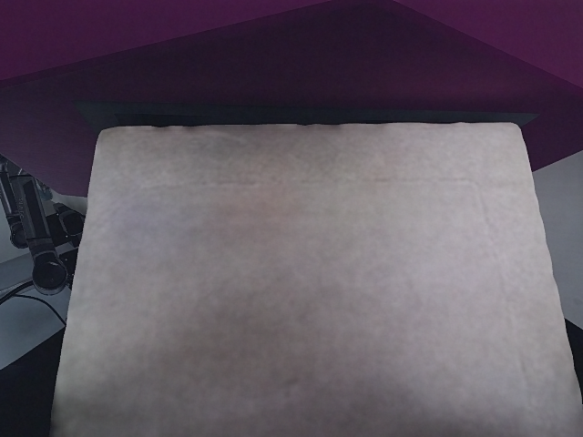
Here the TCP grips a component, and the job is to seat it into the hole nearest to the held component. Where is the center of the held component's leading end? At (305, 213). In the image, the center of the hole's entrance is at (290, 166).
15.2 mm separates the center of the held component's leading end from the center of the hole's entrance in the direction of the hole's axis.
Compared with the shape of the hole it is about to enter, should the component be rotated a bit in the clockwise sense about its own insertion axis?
Yes
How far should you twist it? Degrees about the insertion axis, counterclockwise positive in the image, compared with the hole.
-7
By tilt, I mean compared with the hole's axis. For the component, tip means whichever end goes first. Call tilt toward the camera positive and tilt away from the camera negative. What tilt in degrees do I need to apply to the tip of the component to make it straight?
+16°
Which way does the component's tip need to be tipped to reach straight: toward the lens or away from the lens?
Toward the lens, by 16°.
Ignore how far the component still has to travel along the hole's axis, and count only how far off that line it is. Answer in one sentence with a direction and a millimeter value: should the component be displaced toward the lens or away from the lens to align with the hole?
It should be displaced 11.8 mm away from the lens.
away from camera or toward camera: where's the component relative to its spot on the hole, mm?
toward camera, 11.8 mm
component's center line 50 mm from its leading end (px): (311, 420)
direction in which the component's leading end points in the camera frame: [-0.02, -0.91, 0.42]
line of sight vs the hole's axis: 76°
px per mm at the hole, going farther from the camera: 0.9
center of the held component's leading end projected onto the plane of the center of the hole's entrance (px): (304, 155)
